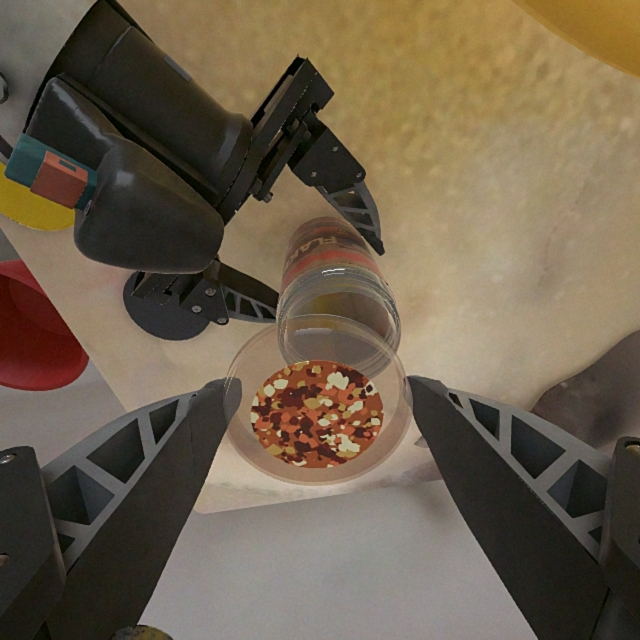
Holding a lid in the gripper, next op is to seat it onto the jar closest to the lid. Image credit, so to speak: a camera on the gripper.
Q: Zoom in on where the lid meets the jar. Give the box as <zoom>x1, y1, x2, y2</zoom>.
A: <zoom>150, 210, 460, 520</zoom>
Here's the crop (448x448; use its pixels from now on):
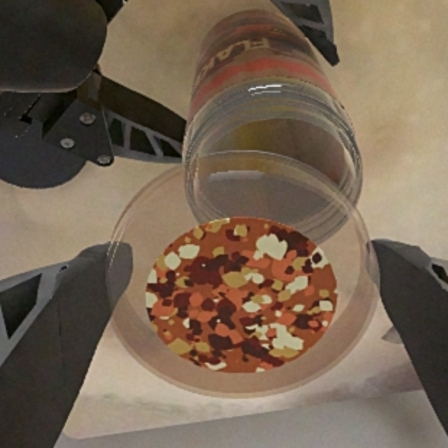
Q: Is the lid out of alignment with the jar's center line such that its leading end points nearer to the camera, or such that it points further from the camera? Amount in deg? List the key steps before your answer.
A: If it were straight, the lid would be seen about 44° from end-on
It's seen about 36° from end-on
Its rear end leans 44 - 36 = 8° nearer to the camera, so its leading end points further from the camera
Answer: Further, 8°
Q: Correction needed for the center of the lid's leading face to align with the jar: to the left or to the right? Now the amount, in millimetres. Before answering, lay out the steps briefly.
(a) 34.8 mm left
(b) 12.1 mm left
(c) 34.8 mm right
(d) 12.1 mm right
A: Leading end at [241, 269], jar at [275, 192]
Gap along the axis ≈ 38.1 mm
Pushed straight on, it lands at [237, 186]
Its miss has a component of 37.0 px to the left
Scale that way ≈ 3.06 px/mm
Offset = 37.0 / 3.06 = 12.1 mm
Answer: d
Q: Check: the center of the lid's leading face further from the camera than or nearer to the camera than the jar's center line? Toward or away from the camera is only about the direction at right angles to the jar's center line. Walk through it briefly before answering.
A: Leading end at [241, 269], jar at [275, 192]
Gap along the axis ≈ 38.1 mm
Pushed straight on, it lands at [237, 186]
Its miss has a component of 10.3 px nearer to the camera
Scale that way ≈ 2.53 px/mm
Offset = 10.3 / 2.53 = 4.1 mm
Answer: Nearer
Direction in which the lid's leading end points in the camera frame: [-0.03, -0.38, 0.92]
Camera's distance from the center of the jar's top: 15.3 cm
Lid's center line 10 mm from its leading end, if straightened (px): [242, 299]
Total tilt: 8°
